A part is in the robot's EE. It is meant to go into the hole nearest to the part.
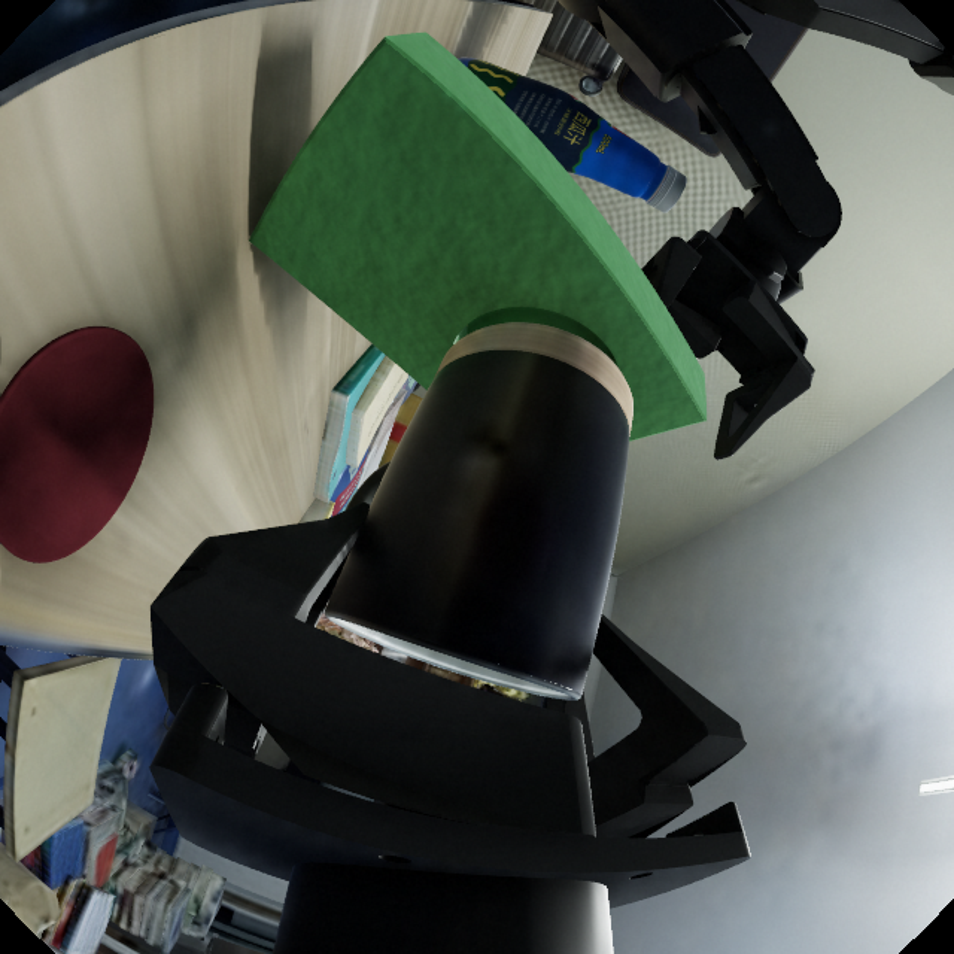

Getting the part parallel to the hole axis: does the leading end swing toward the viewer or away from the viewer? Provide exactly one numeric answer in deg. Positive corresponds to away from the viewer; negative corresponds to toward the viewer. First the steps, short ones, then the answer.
Leading end at (535, 395)
50 mm back along its center line: (500, 506)
If it were straight, that would be at (501, 503)
The difference has a component of 2.4 px away from the viewer
At about 1.38 px/mm, that's 2.4 / 1.38 = 1.7 mm
Its back end leans asin(1.7 / 50) = 2° that way, so its leading end points toward the viewer
Answer: 2
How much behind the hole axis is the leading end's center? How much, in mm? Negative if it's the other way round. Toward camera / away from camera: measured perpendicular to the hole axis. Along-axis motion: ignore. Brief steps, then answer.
Leading end at (535, 395), hole at (533, 378)
Gap along the axis ≈ 27.3 mm
Pushed straight in, it lands at (548, 351)
Its miss has a component of 30.2 px toward the viewer
Scale that way ≈ 1.59 px/mm
Offset = 30.2 / 1.59 = 19.0 mm
Answer: -19.0
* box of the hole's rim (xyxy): [451, 307, 620, 433]
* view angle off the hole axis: 46°
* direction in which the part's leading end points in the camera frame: [0.30, -0.83, 0.47]
